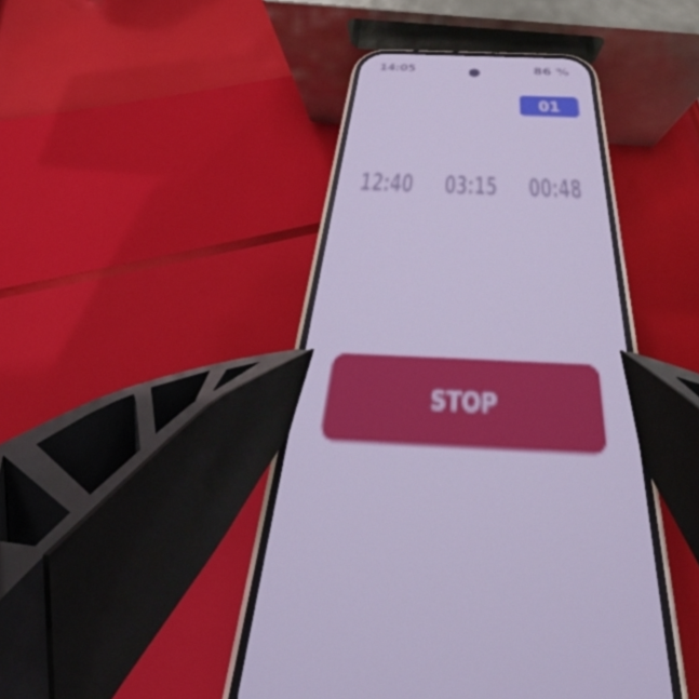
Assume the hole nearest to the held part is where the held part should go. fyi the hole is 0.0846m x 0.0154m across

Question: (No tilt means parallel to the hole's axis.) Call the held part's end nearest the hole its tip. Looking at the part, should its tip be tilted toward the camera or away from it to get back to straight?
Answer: toward
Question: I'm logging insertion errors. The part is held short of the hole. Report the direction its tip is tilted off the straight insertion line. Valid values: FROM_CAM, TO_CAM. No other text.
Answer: FROM_CAM
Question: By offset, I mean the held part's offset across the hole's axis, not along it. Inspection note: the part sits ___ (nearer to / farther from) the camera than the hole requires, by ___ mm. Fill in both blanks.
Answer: Farther from, 3 mm
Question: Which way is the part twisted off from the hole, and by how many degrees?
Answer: Counterclockwise, 4°
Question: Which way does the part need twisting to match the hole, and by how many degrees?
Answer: Clockwise, 4°
